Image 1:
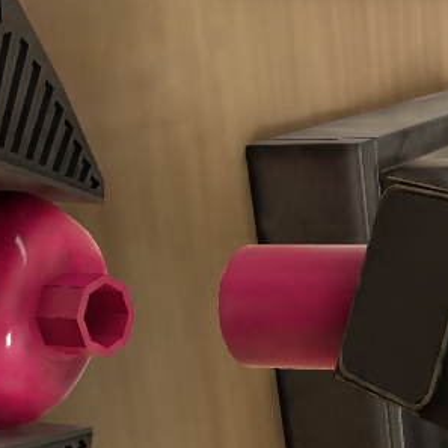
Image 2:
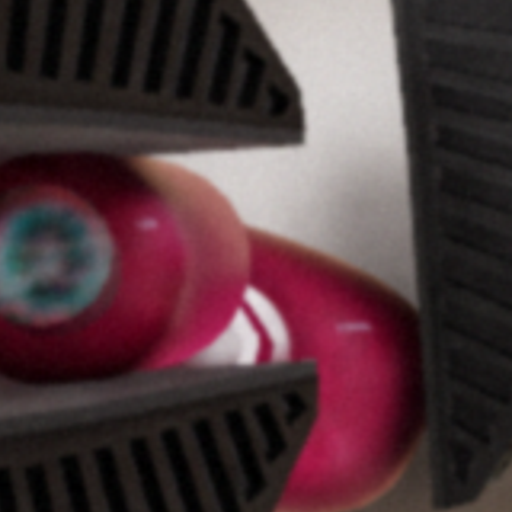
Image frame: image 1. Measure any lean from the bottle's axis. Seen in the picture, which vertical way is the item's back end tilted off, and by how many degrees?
Up, 2°
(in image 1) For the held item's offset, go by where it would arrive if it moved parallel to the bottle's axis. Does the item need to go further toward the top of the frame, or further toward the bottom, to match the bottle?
Further toward the bottom
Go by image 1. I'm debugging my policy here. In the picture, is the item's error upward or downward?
Upward
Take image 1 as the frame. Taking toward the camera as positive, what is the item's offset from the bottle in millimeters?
6 mm
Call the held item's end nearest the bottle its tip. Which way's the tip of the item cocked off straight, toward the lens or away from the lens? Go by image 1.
Toward
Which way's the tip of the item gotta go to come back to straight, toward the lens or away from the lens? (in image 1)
Away
